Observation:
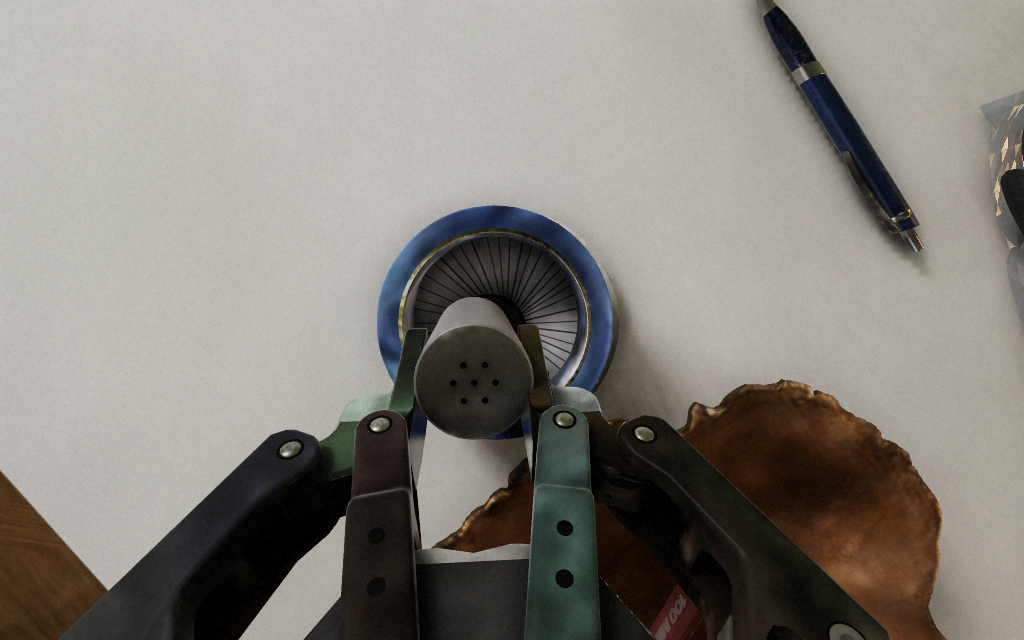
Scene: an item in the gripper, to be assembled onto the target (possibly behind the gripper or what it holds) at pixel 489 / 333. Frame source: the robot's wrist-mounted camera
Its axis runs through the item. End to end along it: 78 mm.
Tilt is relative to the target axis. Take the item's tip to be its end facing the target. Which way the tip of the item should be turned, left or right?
It should be turned to the right.

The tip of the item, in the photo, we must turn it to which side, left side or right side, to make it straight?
right

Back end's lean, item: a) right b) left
a

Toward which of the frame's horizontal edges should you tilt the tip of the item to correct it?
Toward the bottom edge

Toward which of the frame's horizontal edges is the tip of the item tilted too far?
Toward the top edge

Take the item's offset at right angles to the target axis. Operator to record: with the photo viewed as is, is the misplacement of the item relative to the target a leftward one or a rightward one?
Leftward
